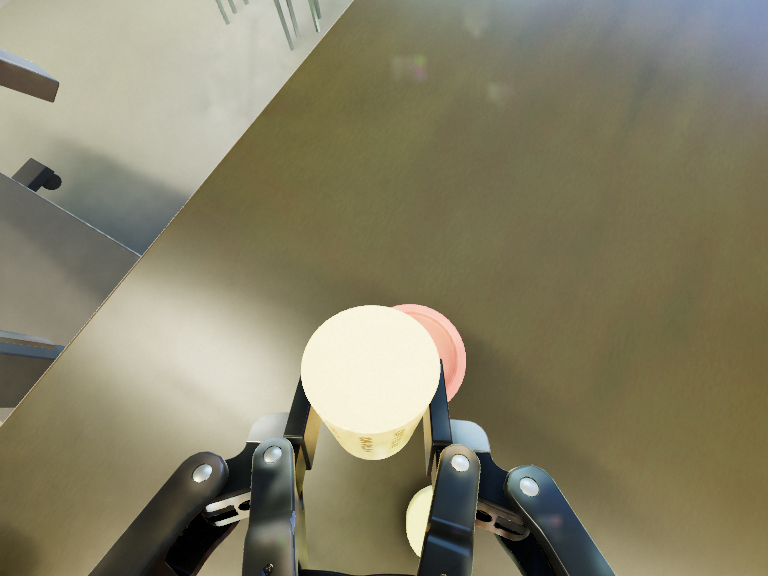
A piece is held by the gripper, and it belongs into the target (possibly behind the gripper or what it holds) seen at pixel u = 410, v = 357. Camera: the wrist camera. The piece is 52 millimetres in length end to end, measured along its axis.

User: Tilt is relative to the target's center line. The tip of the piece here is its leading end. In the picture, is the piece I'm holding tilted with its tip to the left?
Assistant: Yes

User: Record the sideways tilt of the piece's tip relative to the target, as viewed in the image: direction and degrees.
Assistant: Left, 3.4°

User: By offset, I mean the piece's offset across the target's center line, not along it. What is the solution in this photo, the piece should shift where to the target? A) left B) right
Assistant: B

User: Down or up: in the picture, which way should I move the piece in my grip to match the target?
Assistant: up

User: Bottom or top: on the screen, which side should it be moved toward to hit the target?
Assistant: top

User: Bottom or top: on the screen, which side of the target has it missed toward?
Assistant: bottom

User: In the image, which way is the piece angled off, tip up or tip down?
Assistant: Tip down

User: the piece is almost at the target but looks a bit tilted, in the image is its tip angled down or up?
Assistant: its tip is angled down.
